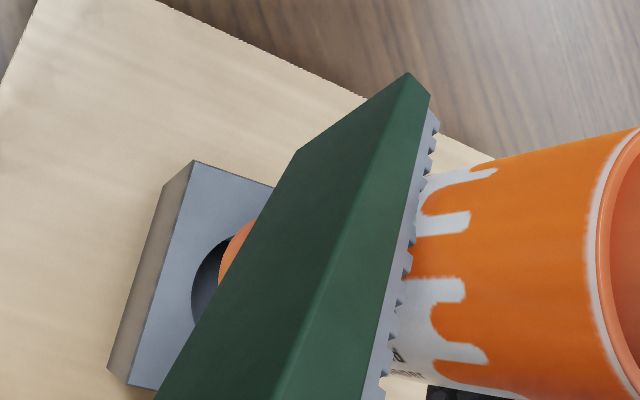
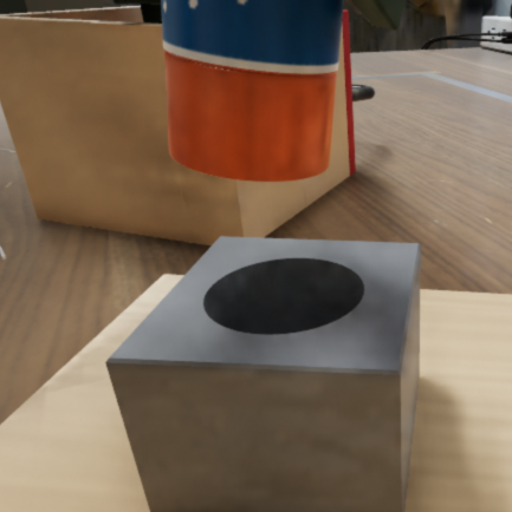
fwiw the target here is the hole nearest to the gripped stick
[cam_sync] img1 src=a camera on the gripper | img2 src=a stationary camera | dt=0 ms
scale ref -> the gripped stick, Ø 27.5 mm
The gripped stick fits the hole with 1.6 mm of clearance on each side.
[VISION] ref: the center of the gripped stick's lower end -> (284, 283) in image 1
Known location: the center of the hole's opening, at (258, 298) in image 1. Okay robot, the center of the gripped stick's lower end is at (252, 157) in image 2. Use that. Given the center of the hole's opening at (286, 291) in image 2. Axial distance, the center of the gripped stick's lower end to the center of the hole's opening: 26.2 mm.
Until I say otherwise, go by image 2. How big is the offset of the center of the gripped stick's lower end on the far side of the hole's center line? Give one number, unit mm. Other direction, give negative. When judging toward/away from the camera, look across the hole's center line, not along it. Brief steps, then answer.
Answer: Image 2: leading end at (252, 157), hole at (286, 291)
Image 1: leading end at (284, 283), hole at (258, 298)
Let g be the gap along the axis, d the offset away from image 2's camera, and s the offset to the right in image 2
s ≈ -3.1 mm
In image 2 it looks 24.5 mm out along the axis: 0.88 g + 0.47 d + 0.01 s = 24.5
In image 1 it looks -2.8 mm across the axis (down is positive): -1.0 d - 0.07 s = -2.8
Solving: g = 26.3 mm, d = 3.0 mm
=> 3.0

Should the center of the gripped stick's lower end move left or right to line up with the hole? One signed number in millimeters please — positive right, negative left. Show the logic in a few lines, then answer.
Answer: Leading end at (252, 157), hole at (286, 291)
Gap along the axis ≈ 26.2 mm
Pushed straight in, it lands at (269, 286)
Its miss has a component of 16.2 px left
Scale that way ≈ 5.22 px/mm
Offset = 16.2 / 5.22 = 3.1 mm
=> 3.1

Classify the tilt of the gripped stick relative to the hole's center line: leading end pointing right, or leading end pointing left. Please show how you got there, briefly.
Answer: Leading end at (252, 157)
20 mm back along its center line: (254, 37)
If it were straight, that would be at (236, 36)
The difference has a component of 17.7 px right
At about 6.39 px/mm, that's 17.7 / 6.39 = 2.8 mm
Its back end leans asin(2.8 / 20) = 8° that way, so its leading end points left
=> Left
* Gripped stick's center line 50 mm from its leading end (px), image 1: (472, 277)
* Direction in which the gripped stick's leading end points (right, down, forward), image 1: [-0.52, 0.12, 0.85]
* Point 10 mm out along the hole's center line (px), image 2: (280, 245)
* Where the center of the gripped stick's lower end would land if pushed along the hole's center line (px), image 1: (244, 285)

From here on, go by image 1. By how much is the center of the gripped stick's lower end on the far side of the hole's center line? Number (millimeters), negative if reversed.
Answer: -3.2

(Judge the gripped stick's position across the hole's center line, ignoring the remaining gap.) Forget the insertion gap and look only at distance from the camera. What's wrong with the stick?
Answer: Too close to the camera.

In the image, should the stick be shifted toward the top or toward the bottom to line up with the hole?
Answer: Toward the bottom
